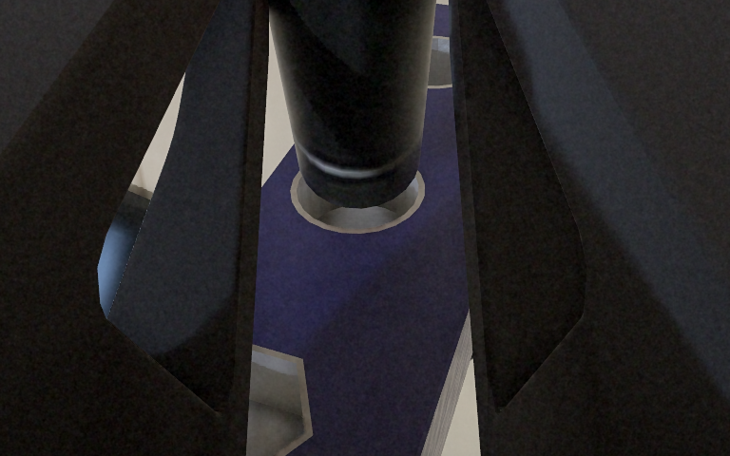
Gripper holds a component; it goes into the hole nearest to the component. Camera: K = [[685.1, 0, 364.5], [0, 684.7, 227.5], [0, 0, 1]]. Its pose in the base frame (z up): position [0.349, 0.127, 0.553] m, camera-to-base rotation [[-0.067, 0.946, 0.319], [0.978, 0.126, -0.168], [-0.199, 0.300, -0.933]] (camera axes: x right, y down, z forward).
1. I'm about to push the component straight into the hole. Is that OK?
No. Swing the component's rear end 22 degrees further from the camera, pivoting on its leading end. Shift the component 2 mm further from the camera. Then push it straight in.

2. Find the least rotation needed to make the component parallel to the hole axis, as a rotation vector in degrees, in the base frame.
[2, -21, 4]

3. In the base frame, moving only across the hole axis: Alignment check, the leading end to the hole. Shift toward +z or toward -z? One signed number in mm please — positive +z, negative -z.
-1

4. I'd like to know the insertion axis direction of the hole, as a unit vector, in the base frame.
[0.91, 0.00, -0.41]

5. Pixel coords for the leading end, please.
(358, 159)

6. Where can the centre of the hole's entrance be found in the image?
(357, 187)

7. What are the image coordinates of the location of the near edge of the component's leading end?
(361, 212)

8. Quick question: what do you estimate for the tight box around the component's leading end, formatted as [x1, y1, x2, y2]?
[299, 109, 418, 211]

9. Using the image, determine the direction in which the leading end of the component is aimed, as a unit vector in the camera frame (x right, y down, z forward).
[0.02, 0.43, 0.90]

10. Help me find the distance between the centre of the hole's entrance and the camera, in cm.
13.4 cm

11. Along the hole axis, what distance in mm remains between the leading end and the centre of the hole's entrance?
8 mm

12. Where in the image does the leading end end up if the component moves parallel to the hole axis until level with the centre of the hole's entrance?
(360, 192)
